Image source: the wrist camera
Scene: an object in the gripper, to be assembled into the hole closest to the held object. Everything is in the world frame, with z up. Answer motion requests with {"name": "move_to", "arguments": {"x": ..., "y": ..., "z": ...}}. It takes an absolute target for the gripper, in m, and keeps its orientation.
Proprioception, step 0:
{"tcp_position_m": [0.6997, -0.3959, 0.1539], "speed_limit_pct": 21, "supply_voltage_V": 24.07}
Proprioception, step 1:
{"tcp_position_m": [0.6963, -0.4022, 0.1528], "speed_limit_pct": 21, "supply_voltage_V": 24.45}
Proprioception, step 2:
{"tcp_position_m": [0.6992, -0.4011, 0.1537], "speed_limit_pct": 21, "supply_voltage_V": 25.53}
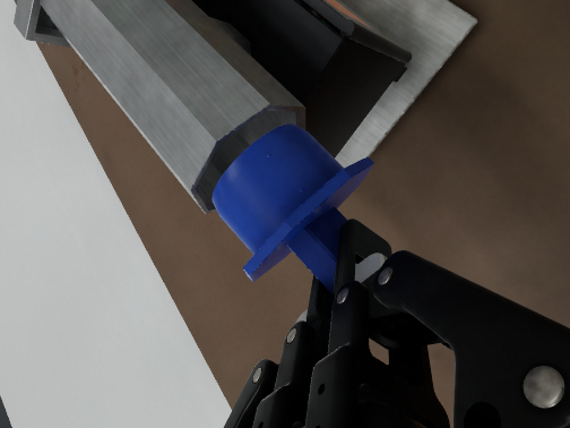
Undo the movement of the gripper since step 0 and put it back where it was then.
{"name": "move_to", "arguments": {"x": 0.6997, "y": -0.3959, "z": 0.1539}}

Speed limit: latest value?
21%
